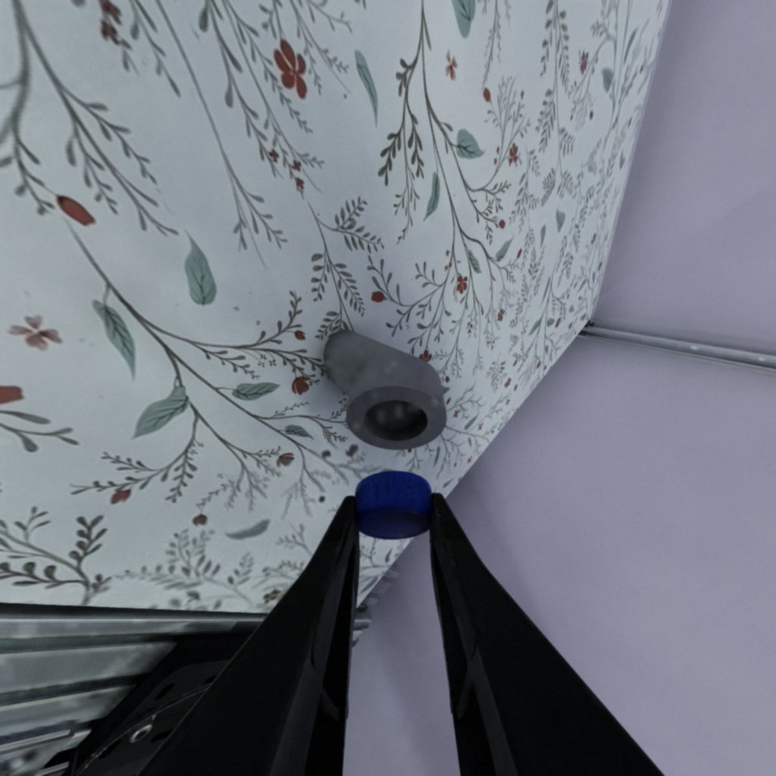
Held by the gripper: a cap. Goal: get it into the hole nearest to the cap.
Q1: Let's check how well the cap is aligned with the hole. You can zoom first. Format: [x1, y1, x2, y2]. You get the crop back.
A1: [300, 390, 480, 570]
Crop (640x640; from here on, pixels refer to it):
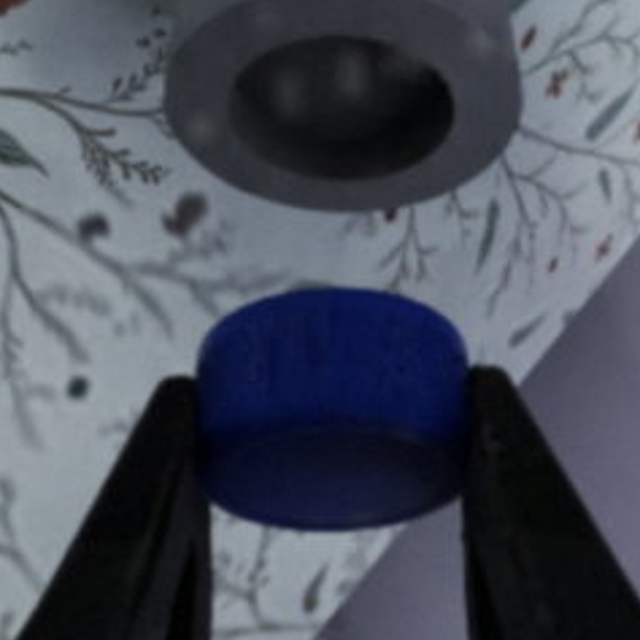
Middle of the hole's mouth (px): (339, 114)
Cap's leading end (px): (331, 362)
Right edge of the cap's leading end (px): (466, 361)
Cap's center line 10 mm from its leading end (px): (334, 456)
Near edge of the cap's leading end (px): (333, 286)
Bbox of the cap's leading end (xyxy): [197, 287, 466, 425]
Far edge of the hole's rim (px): (337, 180)
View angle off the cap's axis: 62 deg
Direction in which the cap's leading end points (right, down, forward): [-0.01, -0.63, 0.78]
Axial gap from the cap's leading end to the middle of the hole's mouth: 34.9 mm
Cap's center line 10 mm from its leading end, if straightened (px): (328, 459)
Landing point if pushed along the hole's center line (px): (339, 117)

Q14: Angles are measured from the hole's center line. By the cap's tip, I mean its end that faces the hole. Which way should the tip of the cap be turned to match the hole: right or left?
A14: Right

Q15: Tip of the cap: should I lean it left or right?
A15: Right.

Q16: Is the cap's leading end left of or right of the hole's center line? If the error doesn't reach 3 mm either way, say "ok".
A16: ok

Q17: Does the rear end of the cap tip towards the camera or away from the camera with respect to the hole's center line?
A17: Towards
